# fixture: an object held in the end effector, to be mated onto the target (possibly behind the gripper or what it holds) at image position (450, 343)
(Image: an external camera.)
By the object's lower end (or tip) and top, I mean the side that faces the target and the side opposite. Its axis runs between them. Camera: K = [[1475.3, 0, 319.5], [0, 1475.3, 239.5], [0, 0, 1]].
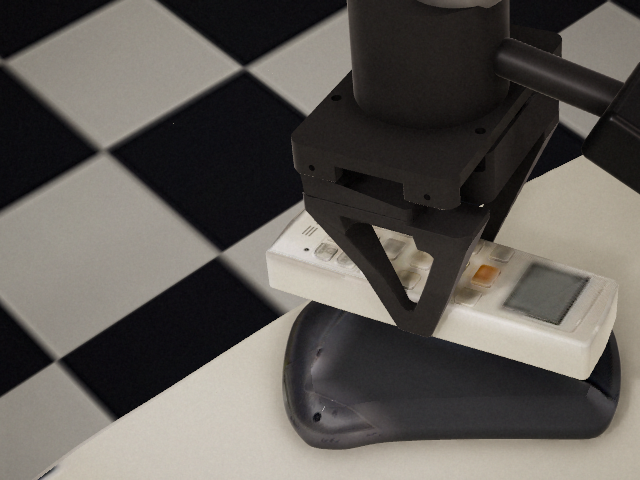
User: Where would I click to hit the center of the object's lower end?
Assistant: (442, 300)

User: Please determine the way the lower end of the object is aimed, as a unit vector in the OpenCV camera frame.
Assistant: [0.07, 0.76, 0.64]

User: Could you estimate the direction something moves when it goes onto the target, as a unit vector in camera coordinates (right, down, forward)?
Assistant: [0.04, 0.67, 0.74]

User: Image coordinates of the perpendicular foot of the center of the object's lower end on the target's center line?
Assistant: (452, 321)

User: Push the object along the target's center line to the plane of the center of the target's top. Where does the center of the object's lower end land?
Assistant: (441, 322)

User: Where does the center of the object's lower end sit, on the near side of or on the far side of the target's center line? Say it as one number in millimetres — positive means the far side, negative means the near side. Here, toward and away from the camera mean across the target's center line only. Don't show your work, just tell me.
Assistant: 10.8

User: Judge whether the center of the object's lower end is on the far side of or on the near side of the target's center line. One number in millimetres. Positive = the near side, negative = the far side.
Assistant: -10.8

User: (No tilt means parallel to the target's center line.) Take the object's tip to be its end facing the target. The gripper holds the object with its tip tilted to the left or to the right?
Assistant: The tip is tilted to the right.

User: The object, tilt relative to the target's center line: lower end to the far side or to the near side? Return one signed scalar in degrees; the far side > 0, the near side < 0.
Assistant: -8

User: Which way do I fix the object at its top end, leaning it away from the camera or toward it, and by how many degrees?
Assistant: Toward the camera, 8°

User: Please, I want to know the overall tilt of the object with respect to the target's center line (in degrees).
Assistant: 8
